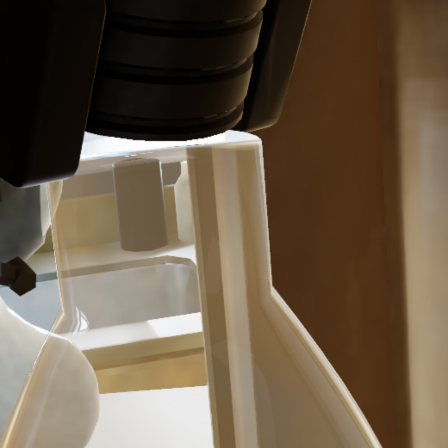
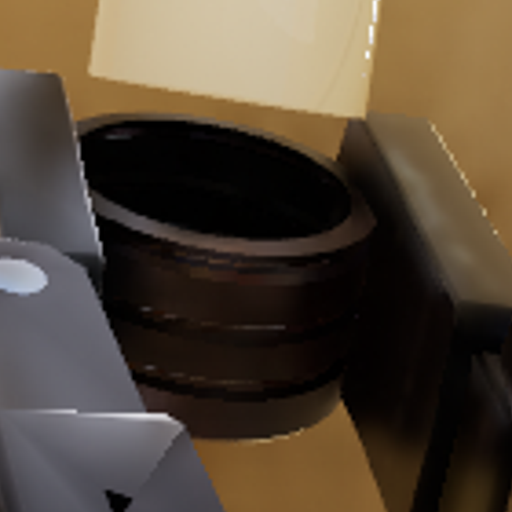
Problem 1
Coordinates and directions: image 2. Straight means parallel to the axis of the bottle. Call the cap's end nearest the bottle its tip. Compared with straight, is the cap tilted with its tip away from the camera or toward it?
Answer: It's tilted with its tip toward the camera.
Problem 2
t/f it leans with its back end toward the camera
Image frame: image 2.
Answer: false
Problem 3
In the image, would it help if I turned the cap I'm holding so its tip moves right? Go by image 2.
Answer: No
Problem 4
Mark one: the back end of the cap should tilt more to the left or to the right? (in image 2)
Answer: right
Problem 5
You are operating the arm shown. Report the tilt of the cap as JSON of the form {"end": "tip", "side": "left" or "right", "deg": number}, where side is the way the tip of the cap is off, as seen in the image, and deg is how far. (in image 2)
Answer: {"end": "tip", "side": "right", "deg": 2}
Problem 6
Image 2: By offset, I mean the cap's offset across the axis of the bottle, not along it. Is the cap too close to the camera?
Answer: Yes.
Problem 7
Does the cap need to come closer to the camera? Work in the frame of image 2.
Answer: No.
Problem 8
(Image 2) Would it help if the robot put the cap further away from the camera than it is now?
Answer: Yes
